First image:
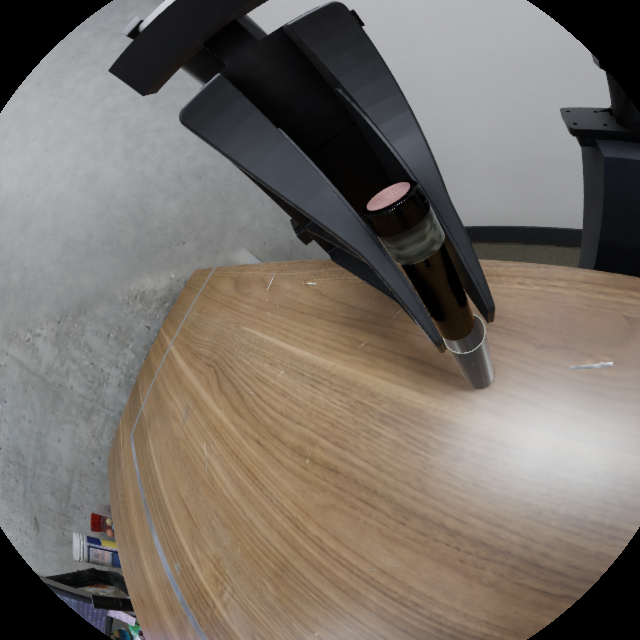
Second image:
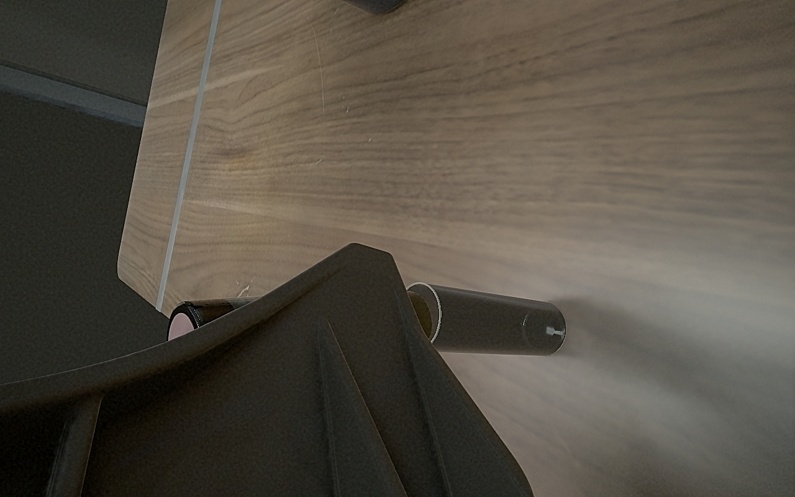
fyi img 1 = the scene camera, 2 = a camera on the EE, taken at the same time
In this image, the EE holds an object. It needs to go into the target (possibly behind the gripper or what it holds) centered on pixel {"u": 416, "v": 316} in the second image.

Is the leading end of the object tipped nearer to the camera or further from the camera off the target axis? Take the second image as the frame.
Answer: Further
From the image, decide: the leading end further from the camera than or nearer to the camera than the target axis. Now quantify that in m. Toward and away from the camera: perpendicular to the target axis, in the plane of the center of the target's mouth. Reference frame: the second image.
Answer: 0.002 m nearer
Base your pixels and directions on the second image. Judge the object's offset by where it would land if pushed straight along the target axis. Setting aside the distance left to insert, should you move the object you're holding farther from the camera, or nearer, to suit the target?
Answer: Farther
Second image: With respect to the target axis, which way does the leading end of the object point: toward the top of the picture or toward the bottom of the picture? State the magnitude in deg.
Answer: 9° up
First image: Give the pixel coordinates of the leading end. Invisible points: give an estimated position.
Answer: (456, 325)
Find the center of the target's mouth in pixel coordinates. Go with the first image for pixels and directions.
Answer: (463, 332)
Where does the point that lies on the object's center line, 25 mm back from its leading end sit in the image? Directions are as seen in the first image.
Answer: (437, 282)
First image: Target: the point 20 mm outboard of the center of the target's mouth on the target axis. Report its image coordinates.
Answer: (453, 307)
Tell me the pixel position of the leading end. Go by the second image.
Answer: (411, 321)
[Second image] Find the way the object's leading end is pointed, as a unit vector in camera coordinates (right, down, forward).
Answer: [0.73, 0.00, 0.68]
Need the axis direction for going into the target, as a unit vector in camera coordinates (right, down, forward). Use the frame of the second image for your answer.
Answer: [0.77, 0.15, 0.62]
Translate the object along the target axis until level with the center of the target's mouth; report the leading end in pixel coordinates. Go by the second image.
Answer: (421, 322)
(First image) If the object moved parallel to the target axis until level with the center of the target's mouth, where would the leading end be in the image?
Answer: (458, 329)
